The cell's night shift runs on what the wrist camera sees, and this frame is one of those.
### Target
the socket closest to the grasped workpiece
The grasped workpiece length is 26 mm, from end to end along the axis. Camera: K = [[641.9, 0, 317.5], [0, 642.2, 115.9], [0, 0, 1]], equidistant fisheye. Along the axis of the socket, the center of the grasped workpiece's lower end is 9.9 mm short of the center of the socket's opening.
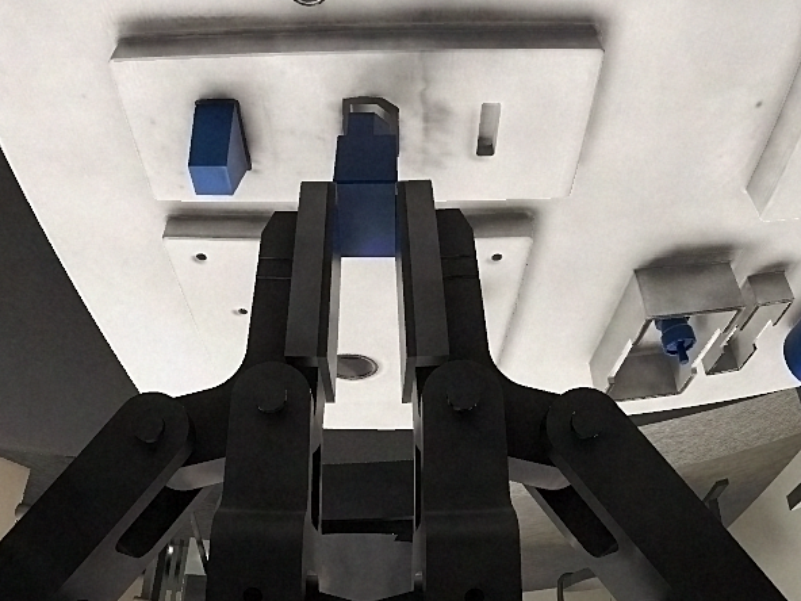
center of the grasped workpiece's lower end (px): (369, 144)
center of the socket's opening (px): (371, 133)
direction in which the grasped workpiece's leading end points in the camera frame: [0.09, -0.56, 0.82]
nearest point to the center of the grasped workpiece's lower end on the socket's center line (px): (370, 161)
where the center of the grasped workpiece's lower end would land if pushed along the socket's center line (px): (370, 116)
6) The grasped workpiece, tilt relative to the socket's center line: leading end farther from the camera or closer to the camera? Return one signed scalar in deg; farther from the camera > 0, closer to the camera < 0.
5
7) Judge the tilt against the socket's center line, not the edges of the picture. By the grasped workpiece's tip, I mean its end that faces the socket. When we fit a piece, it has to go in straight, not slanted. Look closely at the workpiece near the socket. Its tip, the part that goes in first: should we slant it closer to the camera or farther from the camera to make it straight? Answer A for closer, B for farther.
A
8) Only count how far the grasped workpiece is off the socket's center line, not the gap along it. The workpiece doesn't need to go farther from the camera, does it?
Yes, it does.
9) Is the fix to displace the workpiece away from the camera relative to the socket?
Yes
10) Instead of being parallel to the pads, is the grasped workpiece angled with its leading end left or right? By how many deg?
2° right
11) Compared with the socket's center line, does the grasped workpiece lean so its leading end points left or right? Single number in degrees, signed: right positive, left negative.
1
